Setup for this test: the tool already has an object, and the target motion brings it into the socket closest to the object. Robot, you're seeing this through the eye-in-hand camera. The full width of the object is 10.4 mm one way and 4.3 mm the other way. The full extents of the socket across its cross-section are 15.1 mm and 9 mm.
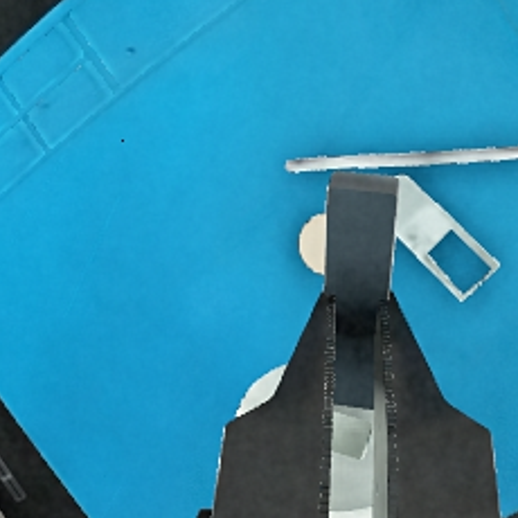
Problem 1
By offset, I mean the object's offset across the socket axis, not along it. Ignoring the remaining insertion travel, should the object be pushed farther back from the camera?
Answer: No.
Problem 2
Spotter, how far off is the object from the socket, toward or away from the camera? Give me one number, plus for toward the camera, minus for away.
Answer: -3.6 mm
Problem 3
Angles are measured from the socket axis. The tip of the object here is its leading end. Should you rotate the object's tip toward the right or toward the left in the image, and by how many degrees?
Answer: Toward the left, 7°
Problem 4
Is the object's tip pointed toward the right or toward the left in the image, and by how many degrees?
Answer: Toward the right, 7°
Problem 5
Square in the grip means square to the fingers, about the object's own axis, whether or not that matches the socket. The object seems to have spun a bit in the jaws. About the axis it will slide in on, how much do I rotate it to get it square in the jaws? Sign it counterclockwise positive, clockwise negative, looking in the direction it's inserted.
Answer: 8°
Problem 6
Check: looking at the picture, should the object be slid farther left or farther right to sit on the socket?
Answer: Farther left
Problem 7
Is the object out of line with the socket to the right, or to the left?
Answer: right
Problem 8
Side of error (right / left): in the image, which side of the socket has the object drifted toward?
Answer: Right
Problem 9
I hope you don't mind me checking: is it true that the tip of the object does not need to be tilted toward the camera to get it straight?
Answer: No
